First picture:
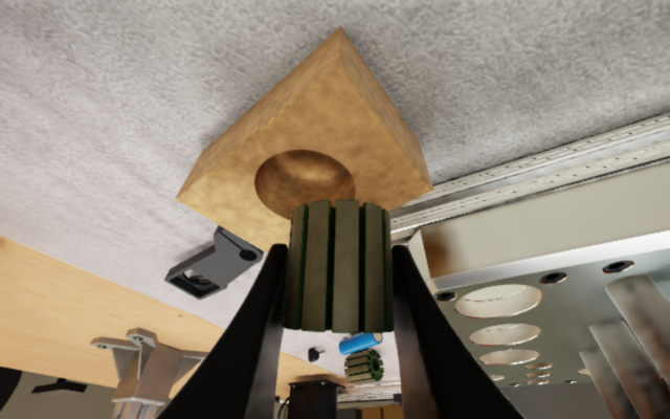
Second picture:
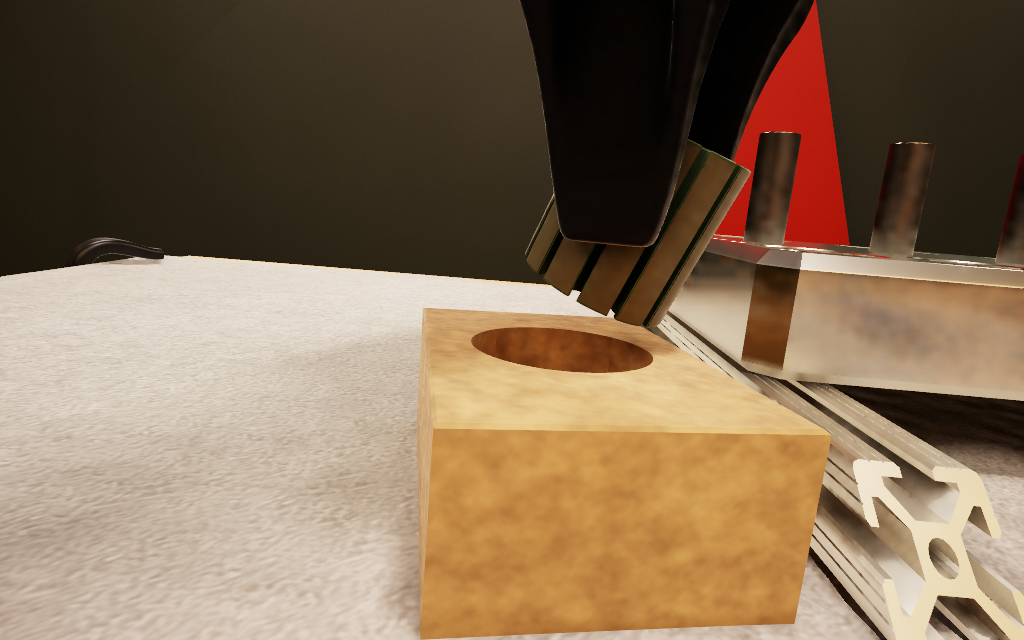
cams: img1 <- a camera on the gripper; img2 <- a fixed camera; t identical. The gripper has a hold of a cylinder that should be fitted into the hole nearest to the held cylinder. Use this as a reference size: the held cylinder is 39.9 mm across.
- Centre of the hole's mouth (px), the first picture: [305, 191]
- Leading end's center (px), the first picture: [340, 216]
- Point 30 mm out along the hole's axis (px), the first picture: [297, 247]
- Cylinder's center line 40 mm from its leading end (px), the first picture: [337, 320]
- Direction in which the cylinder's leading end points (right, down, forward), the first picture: [0.03, -0.95, 0.32]
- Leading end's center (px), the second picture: [592, 286]
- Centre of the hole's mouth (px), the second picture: [561, 346]
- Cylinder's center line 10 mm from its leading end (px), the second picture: [610, 253]
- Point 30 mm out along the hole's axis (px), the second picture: [573, 224]
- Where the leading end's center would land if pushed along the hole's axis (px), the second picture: [586, 337]
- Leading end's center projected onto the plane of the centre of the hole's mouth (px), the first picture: [341, 192]
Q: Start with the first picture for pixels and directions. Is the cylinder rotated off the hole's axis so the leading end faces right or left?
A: Left
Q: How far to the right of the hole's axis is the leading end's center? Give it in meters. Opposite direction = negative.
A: 0.016
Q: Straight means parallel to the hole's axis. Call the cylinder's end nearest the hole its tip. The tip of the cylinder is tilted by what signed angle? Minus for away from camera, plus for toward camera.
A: +23°
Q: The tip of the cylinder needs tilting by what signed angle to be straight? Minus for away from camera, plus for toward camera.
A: -23°
